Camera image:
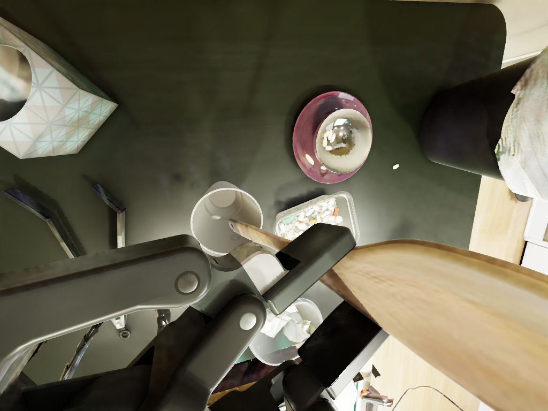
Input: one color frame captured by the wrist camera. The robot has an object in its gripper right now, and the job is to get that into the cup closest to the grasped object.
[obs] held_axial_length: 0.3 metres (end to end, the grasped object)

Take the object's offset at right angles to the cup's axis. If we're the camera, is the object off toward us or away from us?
toward us

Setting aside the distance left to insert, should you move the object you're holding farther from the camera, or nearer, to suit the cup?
Farther

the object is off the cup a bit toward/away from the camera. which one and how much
toward, 3.3 mm

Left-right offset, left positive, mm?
-4.0 mm

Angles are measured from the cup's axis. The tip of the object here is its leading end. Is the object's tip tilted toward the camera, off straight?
No.

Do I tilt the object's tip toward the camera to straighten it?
Yes.

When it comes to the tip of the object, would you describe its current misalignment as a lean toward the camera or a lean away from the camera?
Away

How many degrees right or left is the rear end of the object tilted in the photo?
11° right.

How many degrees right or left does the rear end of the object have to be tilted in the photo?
11° left.

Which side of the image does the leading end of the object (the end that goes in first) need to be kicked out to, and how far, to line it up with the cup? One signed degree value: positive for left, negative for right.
-11°
